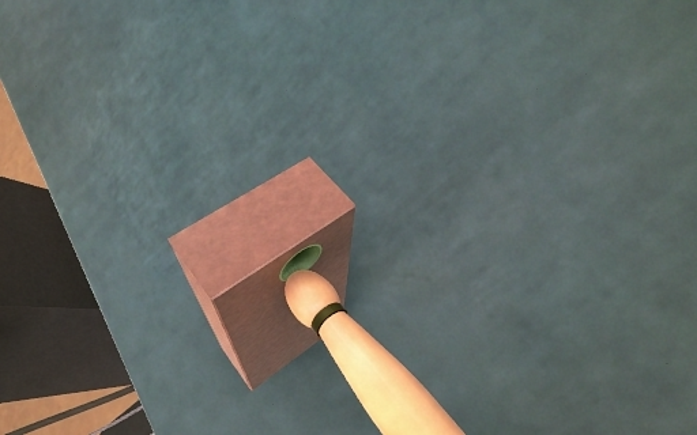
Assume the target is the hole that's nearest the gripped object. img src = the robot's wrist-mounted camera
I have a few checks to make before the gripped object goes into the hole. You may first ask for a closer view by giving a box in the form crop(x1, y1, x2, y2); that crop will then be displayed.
crop(230, 200, 430, 400)
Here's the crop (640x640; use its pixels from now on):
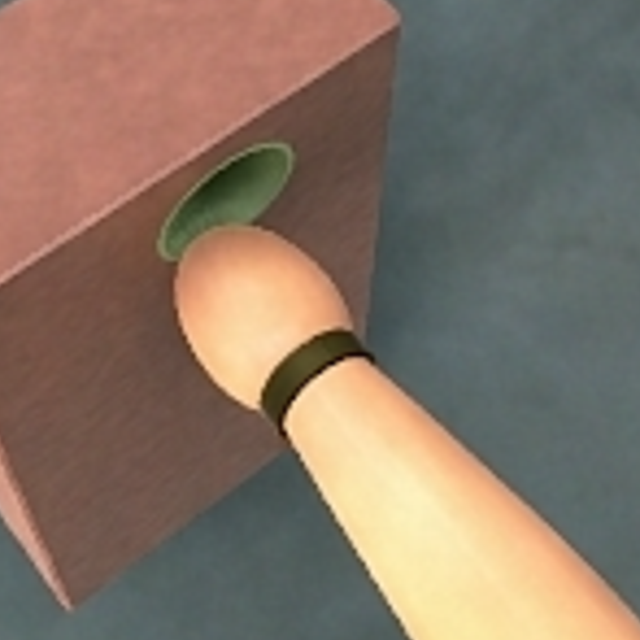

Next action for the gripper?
Tilt the gripped object's back end 10.1 degrees to the far side, pivoting on its leading end. Move the gripped object 4.3 mm right and 2.3 mm to the near side. Then guide it straight in.

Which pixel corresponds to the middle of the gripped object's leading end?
(202, 243)

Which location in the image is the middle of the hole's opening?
(227, 202)

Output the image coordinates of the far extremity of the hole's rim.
(244, 225)

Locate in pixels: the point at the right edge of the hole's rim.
(286, 153)

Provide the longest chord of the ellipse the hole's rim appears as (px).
154 px

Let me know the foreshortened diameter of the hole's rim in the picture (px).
59 px

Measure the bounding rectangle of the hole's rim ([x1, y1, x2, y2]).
[163, 147, 288, 256]

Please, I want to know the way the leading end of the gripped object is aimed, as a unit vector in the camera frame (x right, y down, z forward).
[-0.60, -0.59, 0.54]

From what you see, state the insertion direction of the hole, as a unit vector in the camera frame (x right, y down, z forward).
[-0.63, -0.67, 0.39]

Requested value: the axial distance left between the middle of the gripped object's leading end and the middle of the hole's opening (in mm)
0.7 mm

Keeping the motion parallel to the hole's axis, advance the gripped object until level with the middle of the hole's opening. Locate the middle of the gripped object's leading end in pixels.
(198, 238)

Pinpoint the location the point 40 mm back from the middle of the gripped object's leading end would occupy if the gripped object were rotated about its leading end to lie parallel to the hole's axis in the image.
(474, 574)

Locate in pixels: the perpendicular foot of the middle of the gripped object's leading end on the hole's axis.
(231, 207)
